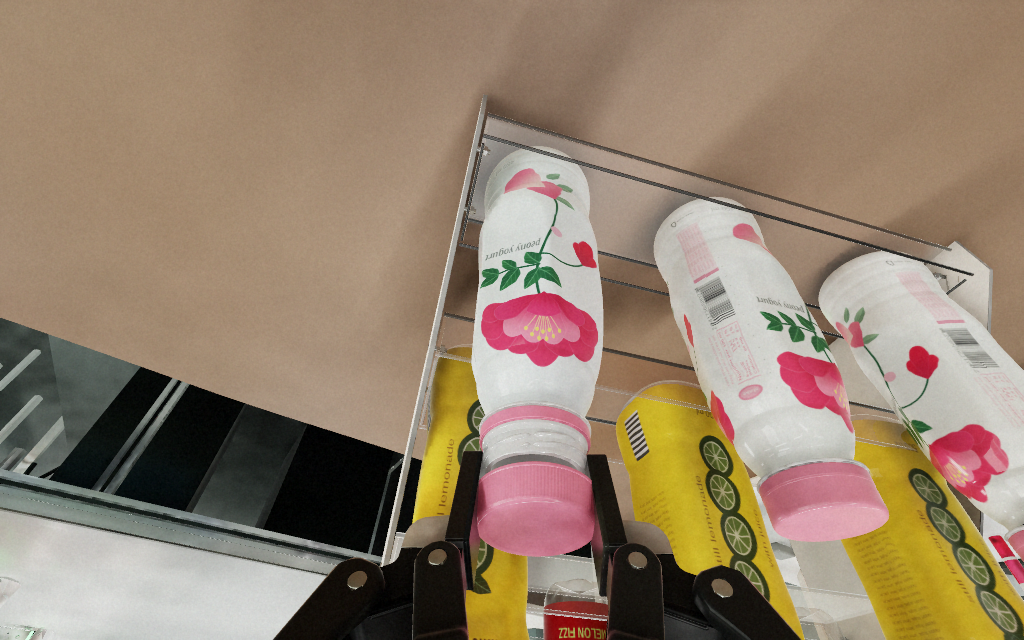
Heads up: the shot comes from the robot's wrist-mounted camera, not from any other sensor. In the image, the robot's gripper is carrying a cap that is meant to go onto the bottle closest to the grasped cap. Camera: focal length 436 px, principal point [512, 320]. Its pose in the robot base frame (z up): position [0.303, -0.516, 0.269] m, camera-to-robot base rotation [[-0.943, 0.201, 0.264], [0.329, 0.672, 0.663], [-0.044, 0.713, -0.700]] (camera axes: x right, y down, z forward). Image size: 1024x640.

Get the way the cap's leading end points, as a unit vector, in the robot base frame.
[0.05, 0.10, -0.99]

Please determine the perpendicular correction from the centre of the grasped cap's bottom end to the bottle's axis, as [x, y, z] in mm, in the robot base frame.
[0.4, -0.1, 0.0]

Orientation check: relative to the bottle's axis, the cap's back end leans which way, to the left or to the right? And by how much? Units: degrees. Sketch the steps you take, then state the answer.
Leading end at [535, 495]
10 mm back along its center line: [535, 525]
If it were straight, that would be at [535, 526]
The difference has a component of 0.5 px to the right
At about 3.14 px/mm, that's 0.5 / 3.14 = 0.2 mm
Its back end leans asin(0.2 / 10) = 1° that way, so its leading end points to the left
So: Right, 1°

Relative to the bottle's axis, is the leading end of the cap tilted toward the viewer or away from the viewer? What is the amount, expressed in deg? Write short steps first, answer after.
Leading end at [535, 495]
10 mm back along its center line: [535, 525]
If it were straight, that would be at [535, 526]
The difference has a component of 1.2 px toward the viewer
At about 1.14 px/mm, that's 1.2 / 1.14 = 1.1 mm
Its back end leans asin(1.1 / 10) = 6° that way, so its leading end points away from the viewer
So: Away, 6°

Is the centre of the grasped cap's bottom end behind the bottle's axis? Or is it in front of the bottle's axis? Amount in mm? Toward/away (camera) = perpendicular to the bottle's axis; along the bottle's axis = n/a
In front, 0.1 mm
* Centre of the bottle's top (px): [534, 475]
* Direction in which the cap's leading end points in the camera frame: [0.03, -0.63, 0.77]
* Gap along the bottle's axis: 7.0 mm
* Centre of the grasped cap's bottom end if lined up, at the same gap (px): [534, 495]
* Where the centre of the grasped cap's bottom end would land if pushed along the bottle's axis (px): [535, 475]
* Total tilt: 6°
